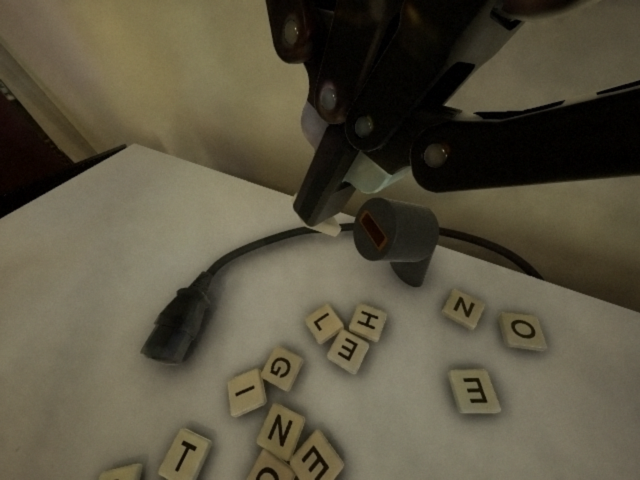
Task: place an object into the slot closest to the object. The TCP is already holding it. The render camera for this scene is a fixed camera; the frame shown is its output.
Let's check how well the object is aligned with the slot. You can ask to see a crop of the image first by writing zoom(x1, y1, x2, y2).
zoom(290, 150, 450, 310)
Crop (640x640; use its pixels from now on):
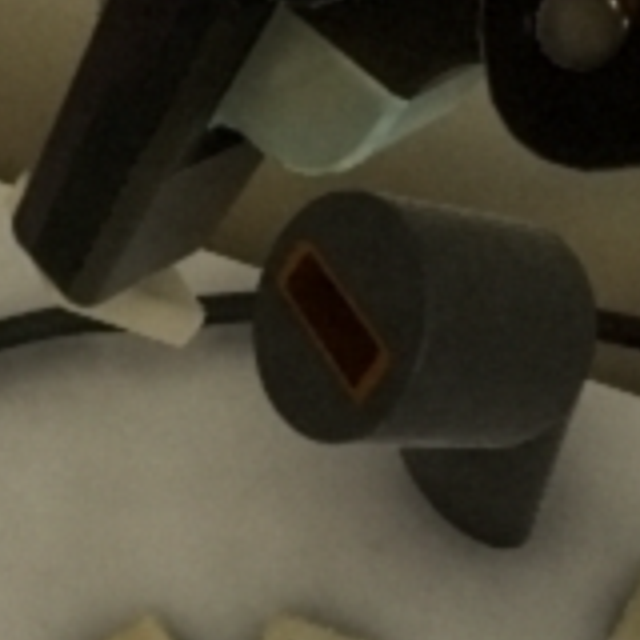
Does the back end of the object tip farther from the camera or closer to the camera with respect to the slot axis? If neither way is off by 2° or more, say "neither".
Closer
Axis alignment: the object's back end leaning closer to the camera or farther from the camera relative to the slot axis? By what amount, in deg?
Closer, 9°
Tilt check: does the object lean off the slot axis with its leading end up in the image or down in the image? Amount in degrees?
Down, 11°
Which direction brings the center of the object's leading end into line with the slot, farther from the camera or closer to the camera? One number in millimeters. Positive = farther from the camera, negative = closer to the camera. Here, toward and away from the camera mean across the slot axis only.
8.7
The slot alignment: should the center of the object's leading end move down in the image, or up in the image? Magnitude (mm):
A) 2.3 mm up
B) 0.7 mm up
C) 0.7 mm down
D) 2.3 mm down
D
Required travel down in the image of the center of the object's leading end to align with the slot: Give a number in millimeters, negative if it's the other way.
2.3
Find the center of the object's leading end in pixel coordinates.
(167,281)
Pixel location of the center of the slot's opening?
(330,316)
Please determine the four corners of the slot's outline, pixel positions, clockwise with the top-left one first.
(308,247), (382,350), (353,390), (283,286)
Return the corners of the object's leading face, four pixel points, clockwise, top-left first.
(149,217), (213,319), (187,350), (126,247)
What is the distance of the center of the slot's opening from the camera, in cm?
14.7 cm
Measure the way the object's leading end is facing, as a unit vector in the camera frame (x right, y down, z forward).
[0.74, 0.23, 0.63]
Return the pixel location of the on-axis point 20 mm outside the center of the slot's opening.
(214,305)
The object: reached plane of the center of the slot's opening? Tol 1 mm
No
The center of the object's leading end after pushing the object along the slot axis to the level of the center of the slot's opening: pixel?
(375,304)
